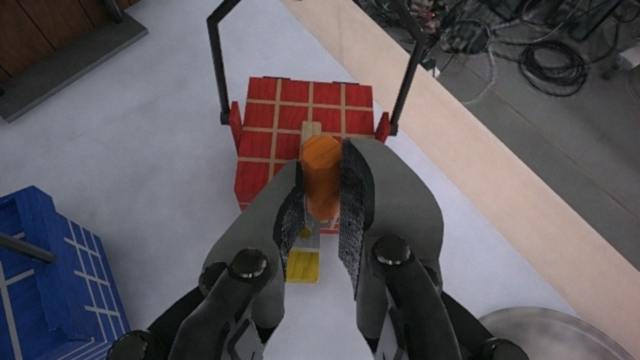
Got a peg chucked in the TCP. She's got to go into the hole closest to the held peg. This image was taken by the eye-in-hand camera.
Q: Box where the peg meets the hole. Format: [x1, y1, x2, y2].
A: [280, 160, 380, 260]
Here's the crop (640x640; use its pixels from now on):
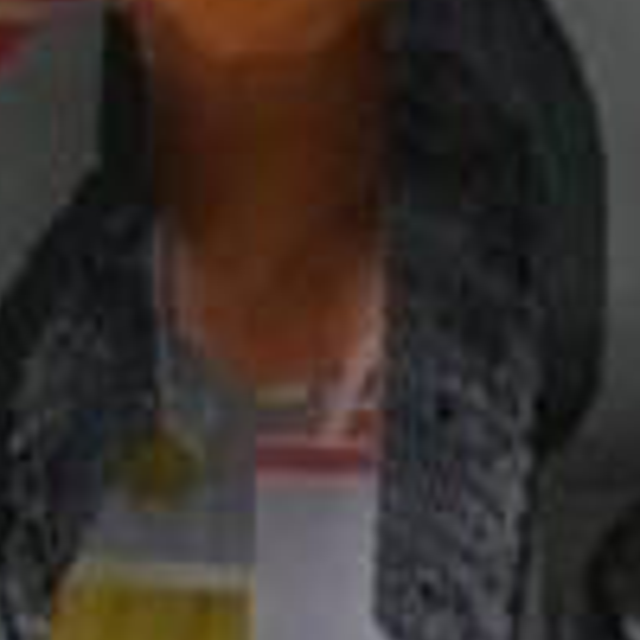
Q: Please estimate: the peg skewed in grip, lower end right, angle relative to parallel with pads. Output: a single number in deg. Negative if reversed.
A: 0
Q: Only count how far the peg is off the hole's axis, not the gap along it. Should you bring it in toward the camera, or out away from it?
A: In toward the camera
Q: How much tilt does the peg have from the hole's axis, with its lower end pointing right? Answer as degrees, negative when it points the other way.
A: 6
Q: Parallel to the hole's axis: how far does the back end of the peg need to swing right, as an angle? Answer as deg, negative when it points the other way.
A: 6
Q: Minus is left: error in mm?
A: 8 mm
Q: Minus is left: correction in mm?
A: -8 mm
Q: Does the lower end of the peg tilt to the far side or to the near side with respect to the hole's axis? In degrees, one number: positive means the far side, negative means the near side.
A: -1
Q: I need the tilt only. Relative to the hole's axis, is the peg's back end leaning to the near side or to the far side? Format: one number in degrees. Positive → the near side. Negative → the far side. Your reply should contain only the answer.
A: -1
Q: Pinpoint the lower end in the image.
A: (282, 381)
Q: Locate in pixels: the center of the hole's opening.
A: (156, 451)
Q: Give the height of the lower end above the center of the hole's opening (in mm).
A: 17
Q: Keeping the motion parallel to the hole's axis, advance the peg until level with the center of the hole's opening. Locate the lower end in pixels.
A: (262, 450)
